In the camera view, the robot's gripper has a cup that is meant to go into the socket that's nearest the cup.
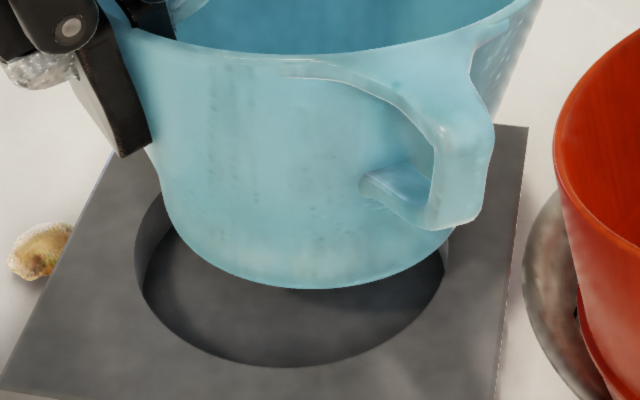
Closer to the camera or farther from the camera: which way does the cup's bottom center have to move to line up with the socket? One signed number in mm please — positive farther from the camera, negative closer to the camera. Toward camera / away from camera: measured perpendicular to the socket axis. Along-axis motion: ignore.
-4.5
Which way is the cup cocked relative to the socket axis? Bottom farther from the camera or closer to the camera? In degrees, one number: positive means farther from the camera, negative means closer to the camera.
-8
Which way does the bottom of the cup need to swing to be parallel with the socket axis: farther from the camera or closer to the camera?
farther
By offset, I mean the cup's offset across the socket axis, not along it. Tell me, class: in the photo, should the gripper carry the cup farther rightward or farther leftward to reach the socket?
It should carry it farther leftward.
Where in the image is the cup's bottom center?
(316, 198)
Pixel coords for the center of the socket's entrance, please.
(290, 241)
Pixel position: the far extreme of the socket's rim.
(284, 136)
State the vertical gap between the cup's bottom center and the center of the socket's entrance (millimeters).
9.1
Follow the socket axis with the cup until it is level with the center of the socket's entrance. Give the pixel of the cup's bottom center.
(317, 225)
